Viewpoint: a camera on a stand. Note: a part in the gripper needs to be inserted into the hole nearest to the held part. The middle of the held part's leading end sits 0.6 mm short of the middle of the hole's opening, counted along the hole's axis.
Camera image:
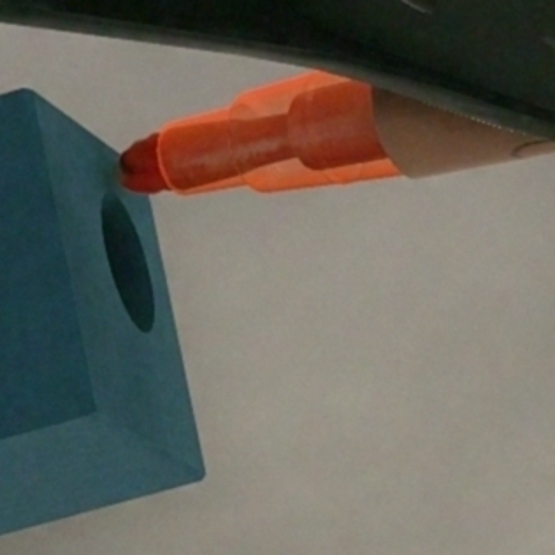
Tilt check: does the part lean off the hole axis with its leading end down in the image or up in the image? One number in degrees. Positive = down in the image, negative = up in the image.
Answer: -4
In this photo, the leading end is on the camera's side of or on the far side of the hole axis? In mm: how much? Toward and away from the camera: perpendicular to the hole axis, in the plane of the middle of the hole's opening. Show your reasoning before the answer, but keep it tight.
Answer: Leading end at [115, 174], hole at [127, 262]
Gap along the axis ≈ 0.6 mm
Pushed straight in, it lands at [108, 176]
Its miss has a component of 4.7 px away from the camera
Scale that way ≈ 3.12 px/mm
Offset = 4.7 / 3.12 = 1.5 mm
Answer: far side, 1.5 mm
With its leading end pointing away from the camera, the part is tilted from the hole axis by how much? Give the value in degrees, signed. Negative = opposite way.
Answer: 15
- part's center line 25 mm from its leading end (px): [384, 117]
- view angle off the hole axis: 75 deg
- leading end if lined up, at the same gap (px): [135, 260]
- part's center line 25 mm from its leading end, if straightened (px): [406, 90]
